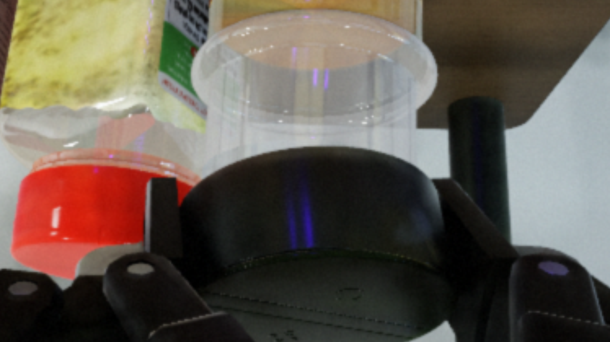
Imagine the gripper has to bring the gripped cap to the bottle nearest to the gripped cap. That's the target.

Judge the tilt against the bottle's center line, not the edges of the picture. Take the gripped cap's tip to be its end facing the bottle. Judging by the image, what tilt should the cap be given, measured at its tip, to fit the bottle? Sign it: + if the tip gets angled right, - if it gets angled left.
7°
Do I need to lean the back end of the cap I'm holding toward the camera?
No.
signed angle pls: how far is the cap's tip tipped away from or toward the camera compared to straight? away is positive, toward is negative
+12°
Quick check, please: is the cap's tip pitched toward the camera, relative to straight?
No
